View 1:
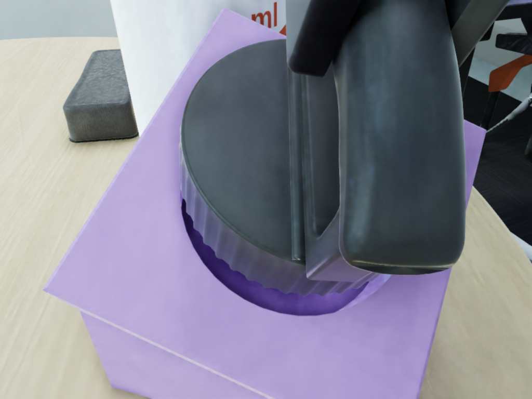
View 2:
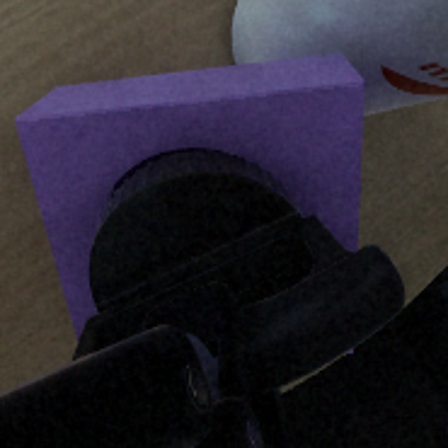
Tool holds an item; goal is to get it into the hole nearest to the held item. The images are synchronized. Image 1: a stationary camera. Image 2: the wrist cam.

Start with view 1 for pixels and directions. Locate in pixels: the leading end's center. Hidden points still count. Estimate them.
(301, 179)
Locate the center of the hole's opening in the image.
(300, 194)
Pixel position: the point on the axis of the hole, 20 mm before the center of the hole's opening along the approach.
(318, 166)
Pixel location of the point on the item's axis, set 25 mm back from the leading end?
(326, 125)
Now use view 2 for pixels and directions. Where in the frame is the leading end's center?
(199, 248)
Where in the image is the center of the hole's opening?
(196, 244)
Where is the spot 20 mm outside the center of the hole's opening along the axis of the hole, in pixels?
(190, 277)
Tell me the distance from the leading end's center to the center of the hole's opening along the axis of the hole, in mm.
5.8
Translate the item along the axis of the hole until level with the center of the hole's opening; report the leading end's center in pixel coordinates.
(201, 239)
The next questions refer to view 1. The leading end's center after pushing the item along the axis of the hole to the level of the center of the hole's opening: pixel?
(296, 187)
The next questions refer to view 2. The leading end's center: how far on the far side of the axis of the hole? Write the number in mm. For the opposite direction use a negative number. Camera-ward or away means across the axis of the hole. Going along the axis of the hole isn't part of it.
-2.2
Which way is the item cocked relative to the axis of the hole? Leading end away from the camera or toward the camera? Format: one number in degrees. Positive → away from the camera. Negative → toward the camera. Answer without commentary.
4
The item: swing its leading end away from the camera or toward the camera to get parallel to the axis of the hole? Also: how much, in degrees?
4° toward
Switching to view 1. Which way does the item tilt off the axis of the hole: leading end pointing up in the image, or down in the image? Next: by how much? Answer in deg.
8° down
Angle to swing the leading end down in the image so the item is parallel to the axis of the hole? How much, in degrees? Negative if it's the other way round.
-8
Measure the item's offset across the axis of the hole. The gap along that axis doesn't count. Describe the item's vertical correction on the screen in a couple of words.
Move it down
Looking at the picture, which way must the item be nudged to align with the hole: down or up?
Down
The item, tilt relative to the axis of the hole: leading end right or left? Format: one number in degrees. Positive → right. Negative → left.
0
